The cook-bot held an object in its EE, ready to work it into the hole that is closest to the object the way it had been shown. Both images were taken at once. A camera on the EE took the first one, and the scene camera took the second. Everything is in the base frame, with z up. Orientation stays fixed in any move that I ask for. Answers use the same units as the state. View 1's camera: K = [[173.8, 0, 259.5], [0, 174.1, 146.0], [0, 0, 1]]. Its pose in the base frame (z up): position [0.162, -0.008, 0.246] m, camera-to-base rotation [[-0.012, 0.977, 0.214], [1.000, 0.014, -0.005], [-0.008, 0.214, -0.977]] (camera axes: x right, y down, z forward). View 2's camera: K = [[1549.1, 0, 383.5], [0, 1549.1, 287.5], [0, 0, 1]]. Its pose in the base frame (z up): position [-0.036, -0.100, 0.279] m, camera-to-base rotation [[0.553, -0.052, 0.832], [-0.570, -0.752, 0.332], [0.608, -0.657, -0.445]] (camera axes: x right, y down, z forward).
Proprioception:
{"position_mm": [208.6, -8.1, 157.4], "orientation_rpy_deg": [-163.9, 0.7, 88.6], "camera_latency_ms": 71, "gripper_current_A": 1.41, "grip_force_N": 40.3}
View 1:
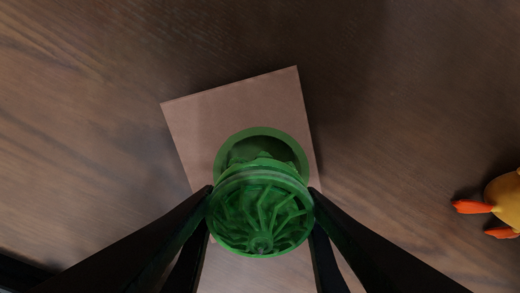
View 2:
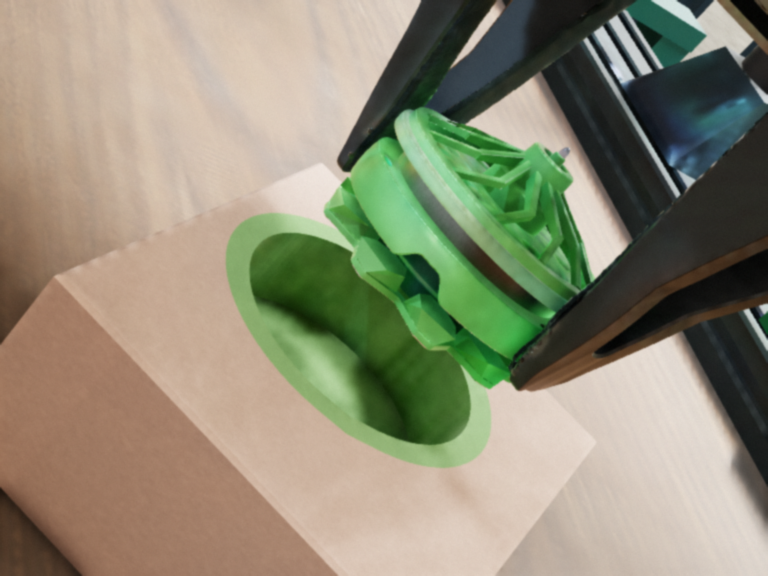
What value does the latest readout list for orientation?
[-163.9, 0.7, 88.6]
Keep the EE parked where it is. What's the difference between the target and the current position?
[0.0, 0.0, 0.0]
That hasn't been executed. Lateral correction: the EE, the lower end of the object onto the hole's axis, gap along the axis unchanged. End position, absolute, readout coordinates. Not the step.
[204.6, -7.8, 157.4]
